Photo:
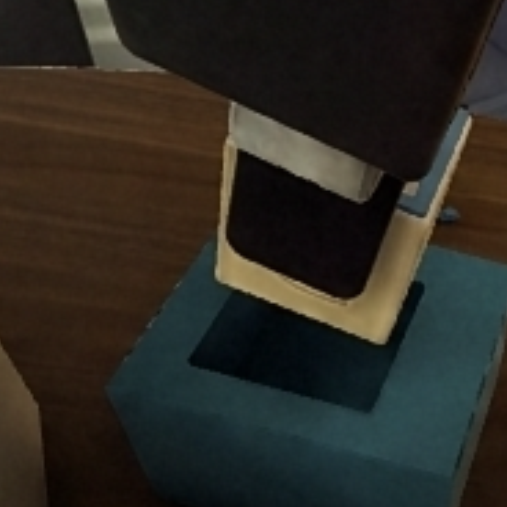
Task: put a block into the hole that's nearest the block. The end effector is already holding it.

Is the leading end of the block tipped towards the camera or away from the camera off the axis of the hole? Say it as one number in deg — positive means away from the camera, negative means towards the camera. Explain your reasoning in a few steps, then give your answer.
Leading end at (330, 259)
10 mm back along its center line: (339, 219)
If it were straight, that would be at (327, 216)
The difference has a component of 2.6 px towards the camera
At about 3.93 px/mm, that's 2.6 / 3.93 = 0.7 mm
Its back end leans asin(0.7 / 10) = 4° that way, so its leading end points away from the camera
So: 4

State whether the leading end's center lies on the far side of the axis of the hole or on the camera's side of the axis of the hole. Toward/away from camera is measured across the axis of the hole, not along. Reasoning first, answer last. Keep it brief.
Leading end at (330, 259), hole at (314, 321)
Gap along the axis ≈ 9.5 mm
Pushed straight in, it lands at (332, 295)
Its miss has a component of 24.7 px away from the camera
Scale that way ≈ 3.9 px/mm
Offset = 24.7 / 3.9 = 6.3 mm
So: Far side

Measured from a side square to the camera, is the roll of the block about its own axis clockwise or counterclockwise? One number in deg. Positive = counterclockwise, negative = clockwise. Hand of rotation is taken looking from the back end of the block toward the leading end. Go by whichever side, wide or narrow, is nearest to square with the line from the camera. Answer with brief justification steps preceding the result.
Across its leading end, its midline runs from (248, 226) to (408, 291)
Square to the camera, that would run from (244, 235) to (410, 281)
So it's rolled about 9° clockwise
So: -9

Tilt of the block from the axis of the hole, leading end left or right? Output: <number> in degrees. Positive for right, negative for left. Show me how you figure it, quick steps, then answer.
Leading end at (330, 259)
10 mm back along its center line: (339, 219)
If it were straight, that would be at (327, 216)
The difference has a component of 12.0 px right
At about 5.96 px/mm, that's 12.0 / 5.96 = 2.0 mm
Its back end leans asin(2.0 / 10) = 12° that way, so its leading end points left
So: -12

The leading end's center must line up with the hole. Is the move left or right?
Left

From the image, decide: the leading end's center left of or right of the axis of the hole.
Right

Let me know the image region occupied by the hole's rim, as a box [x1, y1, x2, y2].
[185, 240, 426, 414]

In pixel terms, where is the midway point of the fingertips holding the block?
(338, 204)

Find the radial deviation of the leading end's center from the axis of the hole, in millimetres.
7.3 mm
